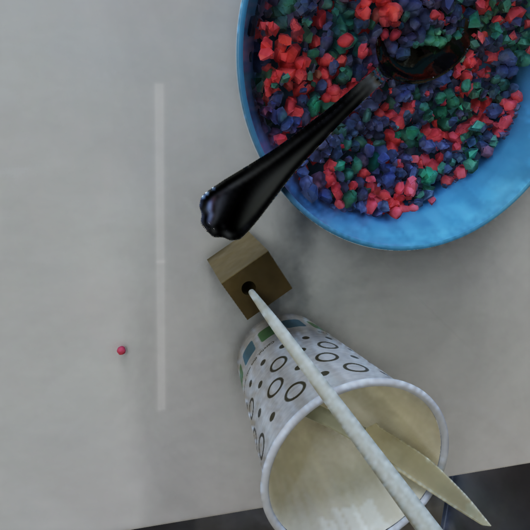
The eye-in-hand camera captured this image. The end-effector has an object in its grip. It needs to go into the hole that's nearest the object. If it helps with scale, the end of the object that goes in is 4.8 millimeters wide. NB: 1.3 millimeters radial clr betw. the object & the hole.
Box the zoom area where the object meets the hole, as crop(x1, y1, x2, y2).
crop(190, 240, 290, 340)
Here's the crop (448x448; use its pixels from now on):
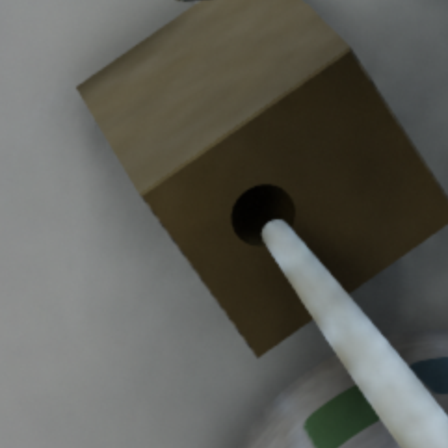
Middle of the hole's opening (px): (263, 215)
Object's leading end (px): (275, 232)
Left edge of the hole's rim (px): (231, 218)
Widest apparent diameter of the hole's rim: 66 px
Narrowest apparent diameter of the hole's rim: 60 px
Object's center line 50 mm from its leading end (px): (410, 413)
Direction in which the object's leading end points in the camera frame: [-0.28, -0.29, 0.92]
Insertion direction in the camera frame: [-0.27, -0.29, 0.92]
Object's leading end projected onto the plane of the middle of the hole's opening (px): (270, 225)
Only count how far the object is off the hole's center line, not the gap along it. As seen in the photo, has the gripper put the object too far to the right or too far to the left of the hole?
It has put it too far to the right.
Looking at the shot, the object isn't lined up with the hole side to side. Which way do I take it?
Left
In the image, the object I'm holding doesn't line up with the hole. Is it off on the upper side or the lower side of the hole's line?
lower
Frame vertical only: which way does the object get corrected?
Toward the top
